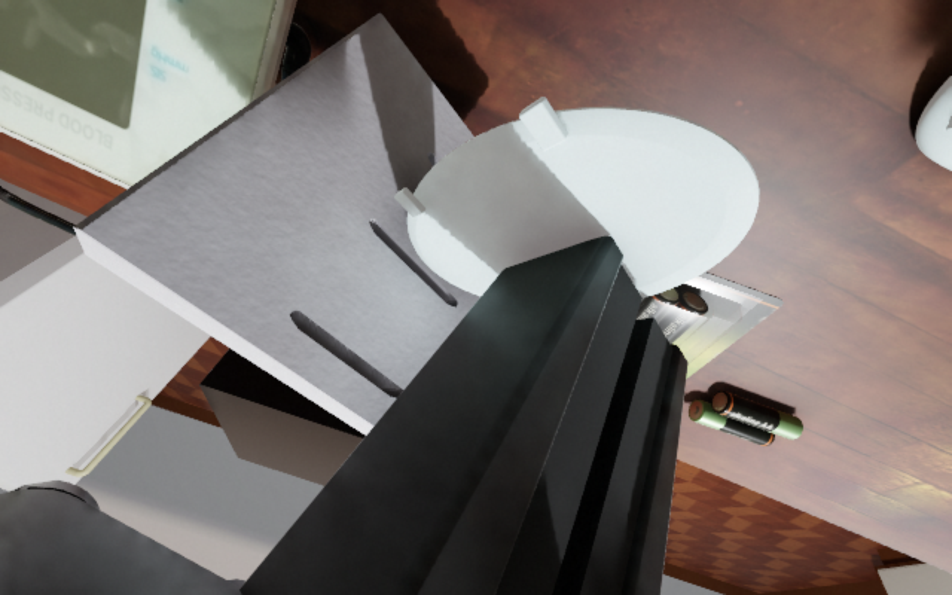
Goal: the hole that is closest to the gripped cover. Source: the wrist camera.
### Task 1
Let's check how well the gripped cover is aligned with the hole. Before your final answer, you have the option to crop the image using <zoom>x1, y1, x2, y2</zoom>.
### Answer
<zoom>260, 0, 850, 590</zoom>
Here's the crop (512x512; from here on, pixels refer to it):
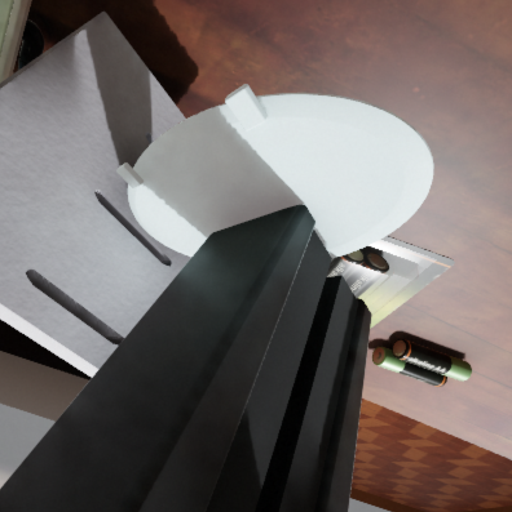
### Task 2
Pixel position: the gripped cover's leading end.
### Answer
(146, 229)
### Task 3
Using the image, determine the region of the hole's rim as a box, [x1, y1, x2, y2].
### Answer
[95, 190, 170, 265]
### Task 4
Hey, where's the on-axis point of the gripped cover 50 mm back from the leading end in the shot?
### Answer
(296, 187)
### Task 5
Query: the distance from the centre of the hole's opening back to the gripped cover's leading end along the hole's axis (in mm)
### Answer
1.8 mm
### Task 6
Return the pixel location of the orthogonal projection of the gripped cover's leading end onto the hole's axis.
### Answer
(139, 230)
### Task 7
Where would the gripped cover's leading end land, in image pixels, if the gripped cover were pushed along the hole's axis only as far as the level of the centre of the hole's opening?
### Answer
(142, 231)
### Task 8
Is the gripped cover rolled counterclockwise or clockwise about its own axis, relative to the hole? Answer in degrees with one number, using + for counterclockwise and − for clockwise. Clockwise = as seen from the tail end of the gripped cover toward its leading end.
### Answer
-1
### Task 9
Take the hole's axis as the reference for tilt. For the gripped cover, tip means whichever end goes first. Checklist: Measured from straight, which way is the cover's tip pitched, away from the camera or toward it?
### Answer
The tip is pitched 5° away from the camera.
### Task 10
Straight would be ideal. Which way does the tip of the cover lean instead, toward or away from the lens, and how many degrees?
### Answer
Away from the lens, 5°
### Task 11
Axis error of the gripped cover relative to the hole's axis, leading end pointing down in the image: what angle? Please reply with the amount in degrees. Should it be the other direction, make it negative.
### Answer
-1
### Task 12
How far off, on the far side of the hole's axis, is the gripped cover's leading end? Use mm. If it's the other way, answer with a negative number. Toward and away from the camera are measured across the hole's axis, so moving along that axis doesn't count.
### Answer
+2.4
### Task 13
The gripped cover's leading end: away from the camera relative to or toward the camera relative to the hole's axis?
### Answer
Away
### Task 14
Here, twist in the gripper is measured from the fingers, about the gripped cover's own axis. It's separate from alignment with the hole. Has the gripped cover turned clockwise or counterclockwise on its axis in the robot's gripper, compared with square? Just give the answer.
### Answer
Counterclockwise
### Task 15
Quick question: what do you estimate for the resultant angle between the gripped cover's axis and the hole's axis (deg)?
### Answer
5 degrees
